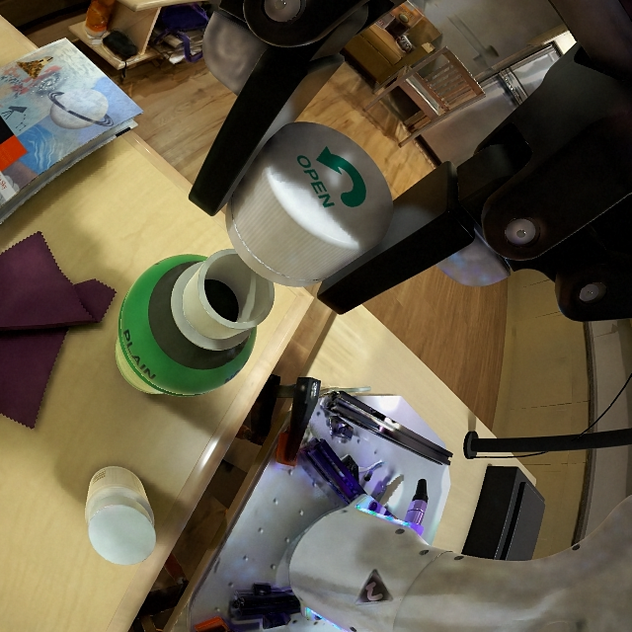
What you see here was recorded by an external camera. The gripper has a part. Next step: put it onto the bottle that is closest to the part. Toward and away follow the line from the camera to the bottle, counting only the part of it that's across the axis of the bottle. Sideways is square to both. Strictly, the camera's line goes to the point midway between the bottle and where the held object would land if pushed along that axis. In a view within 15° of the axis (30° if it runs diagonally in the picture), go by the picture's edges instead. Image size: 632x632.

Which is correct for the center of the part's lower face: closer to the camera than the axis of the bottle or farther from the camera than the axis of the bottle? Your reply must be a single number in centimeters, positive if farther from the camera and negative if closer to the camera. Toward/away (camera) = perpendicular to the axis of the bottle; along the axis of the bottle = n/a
+0.57
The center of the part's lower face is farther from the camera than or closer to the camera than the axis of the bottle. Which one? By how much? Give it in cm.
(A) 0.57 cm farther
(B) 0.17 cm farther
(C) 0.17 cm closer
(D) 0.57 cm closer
A
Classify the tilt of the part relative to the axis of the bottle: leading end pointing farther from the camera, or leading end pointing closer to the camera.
farther
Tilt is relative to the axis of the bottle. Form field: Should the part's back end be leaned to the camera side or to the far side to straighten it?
The back end should be leaned 3° to the far side.
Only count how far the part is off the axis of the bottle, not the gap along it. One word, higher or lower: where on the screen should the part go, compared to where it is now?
lower
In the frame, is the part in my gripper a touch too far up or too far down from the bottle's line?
up
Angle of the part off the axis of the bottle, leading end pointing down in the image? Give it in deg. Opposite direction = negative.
+4
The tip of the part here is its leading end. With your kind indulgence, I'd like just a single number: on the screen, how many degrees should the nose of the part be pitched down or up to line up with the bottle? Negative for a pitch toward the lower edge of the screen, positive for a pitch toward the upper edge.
+4°
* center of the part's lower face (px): (287, 225)
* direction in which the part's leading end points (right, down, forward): [-0.52, 0.23, 0.82]
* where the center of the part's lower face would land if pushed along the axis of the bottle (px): (241, 264)
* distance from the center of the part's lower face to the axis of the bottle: 0.74 cm
